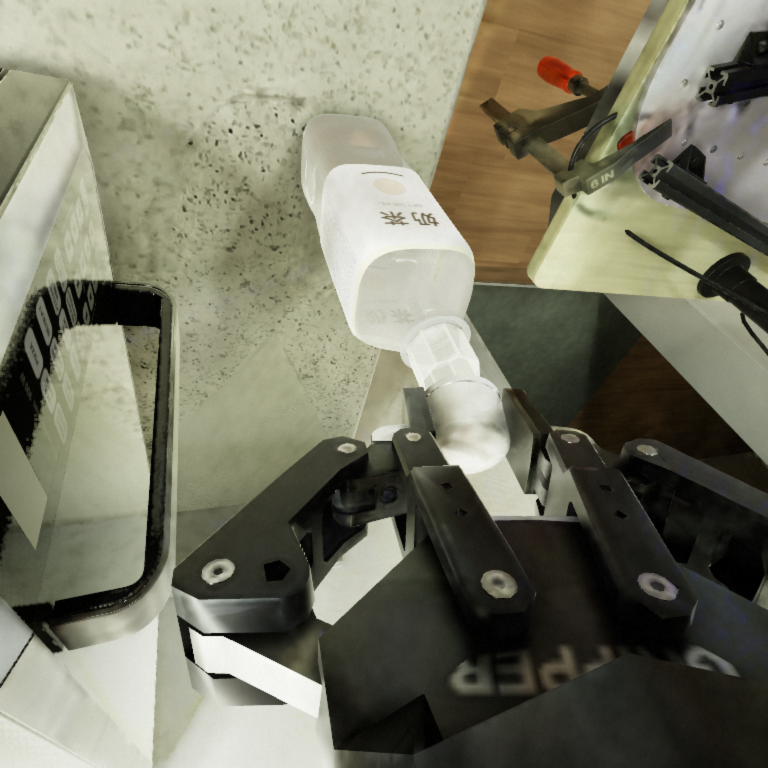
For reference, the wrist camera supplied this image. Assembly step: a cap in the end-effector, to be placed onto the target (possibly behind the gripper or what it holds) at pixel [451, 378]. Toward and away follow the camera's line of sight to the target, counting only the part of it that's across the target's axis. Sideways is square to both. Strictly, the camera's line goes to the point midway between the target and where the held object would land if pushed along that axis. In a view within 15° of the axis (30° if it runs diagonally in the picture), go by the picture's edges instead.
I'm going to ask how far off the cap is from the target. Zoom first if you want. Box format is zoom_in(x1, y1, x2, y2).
zoom_in(370, 310, 540, 480)
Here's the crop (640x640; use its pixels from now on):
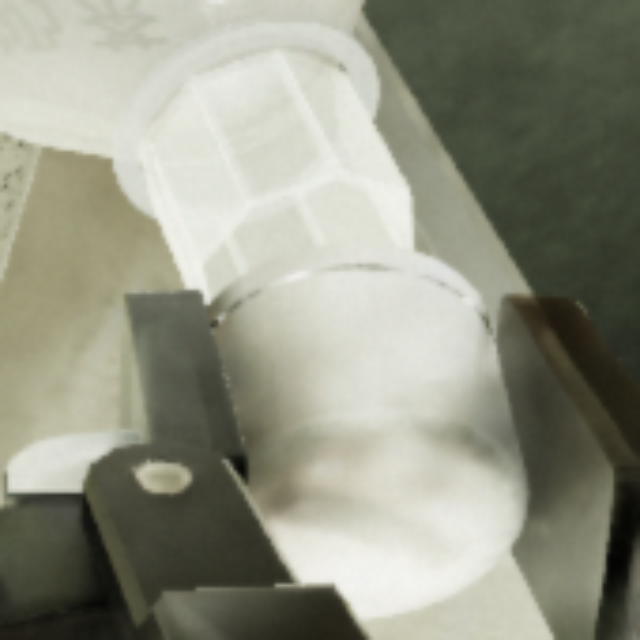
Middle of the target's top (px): [305, 258]
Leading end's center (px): [337, 351]
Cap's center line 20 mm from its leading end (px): [361, 512]
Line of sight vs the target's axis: 54°
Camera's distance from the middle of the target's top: 18.6 cm
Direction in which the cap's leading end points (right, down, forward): [0.00, -0.72, 0.70]
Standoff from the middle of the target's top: 13.9 mm
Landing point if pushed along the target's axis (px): [288, 251]
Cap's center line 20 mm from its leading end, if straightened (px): [415, 513]

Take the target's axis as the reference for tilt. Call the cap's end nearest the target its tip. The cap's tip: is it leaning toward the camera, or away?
away

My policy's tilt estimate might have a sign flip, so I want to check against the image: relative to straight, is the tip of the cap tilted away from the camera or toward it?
The tip is tilted away from the camera.

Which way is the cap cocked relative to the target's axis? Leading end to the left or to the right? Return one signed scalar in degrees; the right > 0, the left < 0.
13

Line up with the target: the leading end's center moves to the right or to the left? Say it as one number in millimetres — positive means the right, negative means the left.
1.3

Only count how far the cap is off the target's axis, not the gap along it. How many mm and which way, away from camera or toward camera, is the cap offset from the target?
2.4 mm toward the camera.

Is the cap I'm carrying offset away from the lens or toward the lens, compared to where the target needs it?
It's offset toward the lens.
